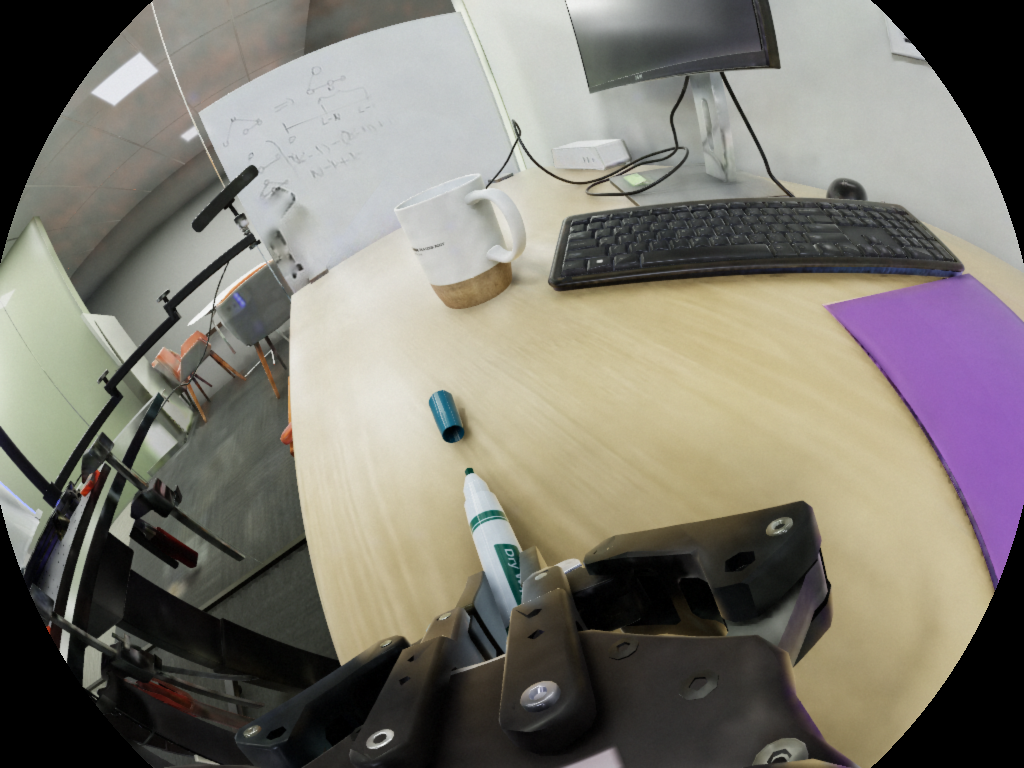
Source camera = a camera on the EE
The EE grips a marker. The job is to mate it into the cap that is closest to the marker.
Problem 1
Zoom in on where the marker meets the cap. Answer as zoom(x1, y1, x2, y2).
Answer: zoom(390, 390, 530, 530)
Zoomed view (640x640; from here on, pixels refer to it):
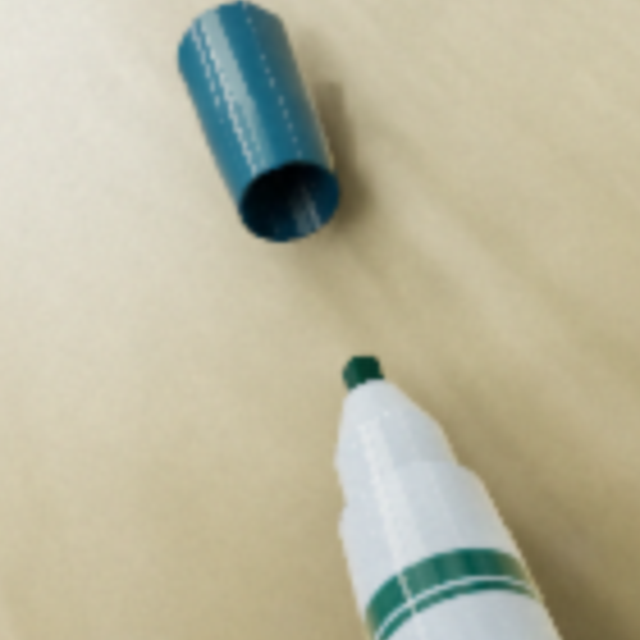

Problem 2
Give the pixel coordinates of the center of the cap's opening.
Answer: (290,202)

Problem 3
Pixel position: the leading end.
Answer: (354,362)

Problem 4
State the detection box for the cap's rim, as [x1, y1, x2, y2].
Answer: [241, 162, 337, 240]

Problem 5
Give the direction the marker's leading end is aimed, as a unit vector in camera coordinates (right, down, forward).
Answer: [-0.33, -0.49, 0.81]

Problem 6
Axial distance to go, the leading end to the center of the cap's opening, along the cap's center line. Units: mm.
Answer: 34 mm

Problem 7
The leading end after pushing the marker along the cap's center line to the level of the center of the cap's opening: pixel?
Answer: (282,179)

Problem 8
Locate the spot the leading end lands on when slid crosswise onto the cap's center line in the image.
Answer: (361,384)

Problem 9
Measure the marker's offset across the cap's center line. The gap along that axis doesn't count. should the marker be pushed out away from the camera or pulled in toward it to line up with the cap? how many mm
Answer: pushed out away from the camera, 4 mm

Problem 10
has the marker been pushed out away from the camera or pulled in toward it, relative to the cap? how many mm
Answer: pulled in toward the camera, 4 mm

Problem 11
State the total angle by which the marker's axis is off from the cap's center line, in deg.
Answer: 3°
